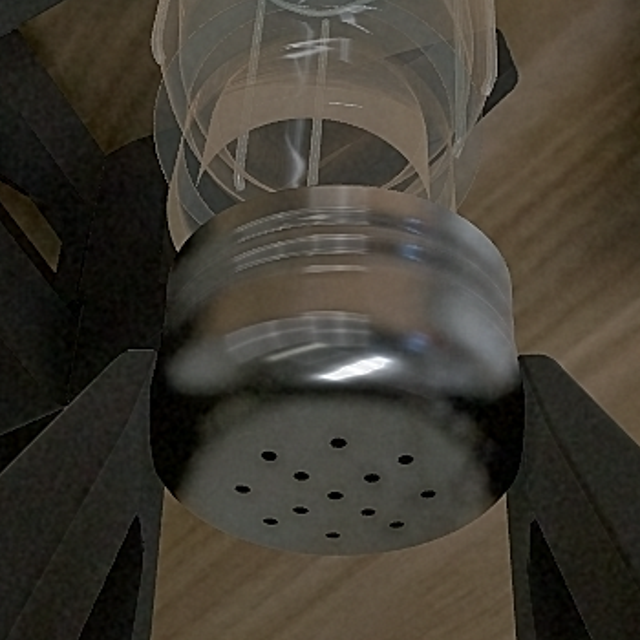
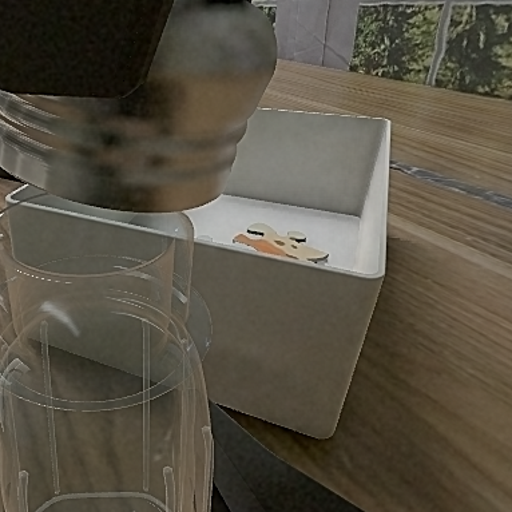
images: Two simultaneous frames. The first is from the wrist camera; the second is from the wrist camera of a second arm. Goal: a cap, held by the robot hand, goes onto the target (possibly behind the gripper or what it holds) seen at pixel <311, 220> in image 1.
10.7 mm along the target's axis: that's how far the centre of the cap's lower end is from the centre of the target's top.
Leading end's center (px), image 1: [339, 299]
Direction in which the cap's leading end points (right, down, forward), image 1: [0.01, -0.74, 0.67]
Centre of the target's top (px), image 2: [88, 227]
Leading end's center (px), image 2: [106, 148]
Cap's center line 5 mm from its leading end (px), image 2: [113, 113]
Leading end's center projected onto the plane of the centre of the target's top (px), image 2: [107, 219]
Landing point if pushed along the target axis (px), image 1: [342, 234]

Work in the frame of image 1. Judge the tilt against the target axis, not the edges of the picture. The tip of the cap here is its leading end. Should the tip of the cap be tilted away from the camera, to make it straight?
Yes

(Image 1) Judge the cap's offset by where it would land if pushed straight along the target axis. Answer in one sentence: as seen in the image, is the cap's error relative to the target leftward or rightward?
Its error is rightward.

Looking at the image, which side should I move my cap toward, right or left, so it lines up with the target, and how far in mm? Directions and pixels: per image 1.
Left, 3.3 mm

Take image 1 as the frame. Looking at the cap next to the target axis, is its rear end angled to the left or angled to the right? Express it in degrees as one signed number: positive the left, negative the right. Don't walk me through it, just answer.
-2

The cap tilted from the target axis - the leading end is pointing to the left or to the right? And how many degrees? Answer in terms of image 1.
2 deg left

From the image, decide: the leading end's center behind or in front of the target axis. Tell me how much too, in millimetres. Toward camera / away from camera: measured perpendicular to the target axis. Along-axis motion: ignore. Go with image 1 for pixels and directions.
1.5 mm behind

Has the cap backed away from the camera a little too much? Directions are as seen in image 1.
Yes

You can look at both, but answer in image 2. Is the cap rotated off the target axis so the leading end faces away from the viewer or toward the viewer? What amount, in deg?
5 deg away
